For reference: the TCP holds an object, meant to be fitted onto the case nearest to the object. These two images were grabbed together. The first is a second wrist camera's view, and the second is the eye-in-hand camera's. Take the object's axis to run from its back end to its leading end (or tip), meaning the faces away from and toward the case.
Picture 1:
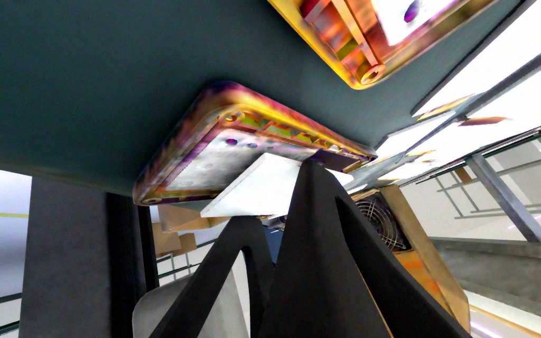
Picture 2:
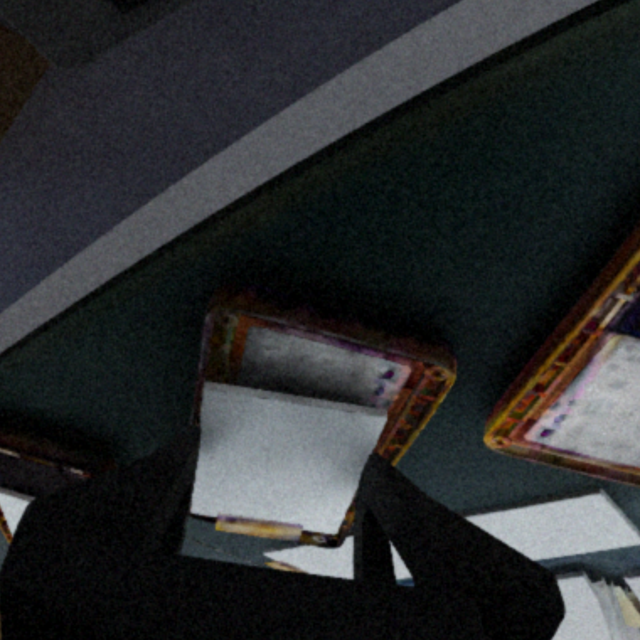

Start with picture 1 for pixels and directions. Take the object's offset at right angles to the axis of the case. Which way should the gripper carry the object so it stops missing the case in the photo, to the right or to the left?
It should carry it to the right.

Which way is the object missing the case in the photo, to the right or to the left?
It's missing it to the left.

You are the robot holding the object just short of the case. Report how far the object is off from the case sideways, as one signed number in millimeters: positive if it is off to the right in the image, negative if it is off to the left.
-8.1 mm

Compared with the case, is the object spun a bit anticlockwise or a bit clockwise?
anticlockwise

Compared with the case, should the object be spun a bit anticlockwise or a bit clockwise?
clockwise

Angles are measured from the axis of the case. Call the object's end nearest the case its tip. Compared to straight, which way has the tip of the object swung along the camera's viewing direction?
Away from the camera

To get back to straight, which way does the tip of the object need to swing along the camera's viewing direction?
Toward the camera

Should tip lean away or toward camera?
toward

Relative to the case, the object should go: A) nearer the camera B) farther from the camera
B

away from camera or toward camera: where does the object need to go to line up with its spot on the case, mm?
away from camera, 8.2 mm

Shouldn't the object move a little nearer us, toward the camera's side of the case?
No
